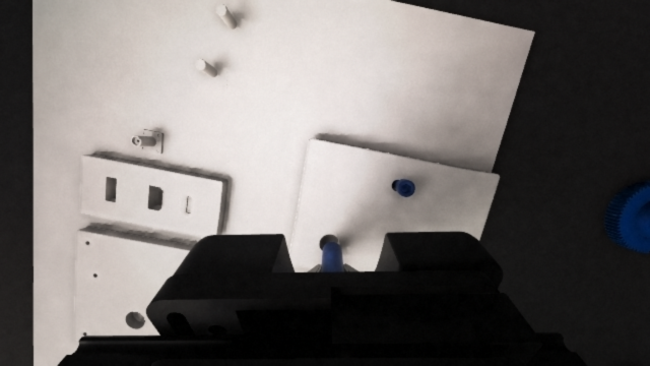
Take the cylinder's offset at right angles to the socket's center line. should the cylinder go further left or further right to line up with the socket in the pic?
further left

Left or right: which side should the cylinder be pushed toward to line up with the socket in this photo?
left

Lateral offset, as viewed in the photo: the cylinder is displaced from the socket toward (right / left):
Right

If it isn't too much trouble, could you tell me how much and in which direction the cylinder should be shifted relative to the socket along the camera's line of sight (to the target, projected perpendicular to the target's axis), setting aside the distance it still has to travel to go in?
4.1 mm toward the camera

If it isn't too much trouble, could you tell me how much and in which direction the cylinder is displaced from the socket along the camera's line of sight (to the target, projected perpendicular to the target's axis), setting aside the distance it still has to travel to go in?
4.1 mm away from the camera

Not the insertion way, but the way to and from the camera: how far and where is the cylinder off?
4.1 mm too far from the camera
